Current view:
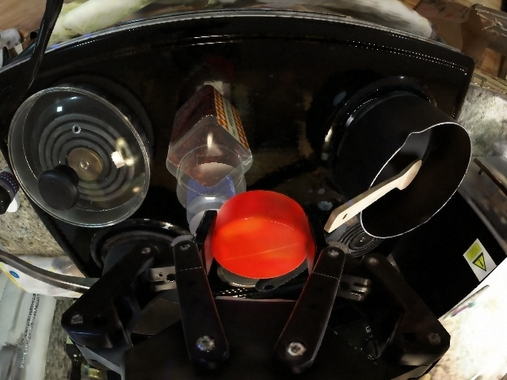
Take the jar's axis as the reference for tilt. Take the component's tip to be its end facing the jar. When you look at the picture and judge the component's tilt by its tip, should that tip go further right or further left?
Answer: The tip should go further left.

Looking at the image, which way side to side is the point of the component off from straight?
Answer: Right

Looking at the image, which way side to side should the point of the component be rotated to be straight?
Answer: Left

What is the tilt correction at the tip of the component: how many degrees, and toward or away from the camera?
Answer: 6° toward the camera

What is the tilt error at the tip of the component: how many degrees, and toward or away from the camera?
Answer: 6° away from the camera

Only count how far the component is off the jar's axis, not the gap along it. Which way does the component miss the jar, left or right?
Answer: right

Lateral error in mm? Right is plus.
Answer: 28.4 mm

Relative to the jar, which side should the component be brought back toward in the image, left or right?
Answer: Left

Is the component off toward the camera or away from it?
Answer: away

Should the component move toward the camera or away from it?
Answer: toward

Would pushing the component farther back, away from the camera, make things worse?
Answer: Yes
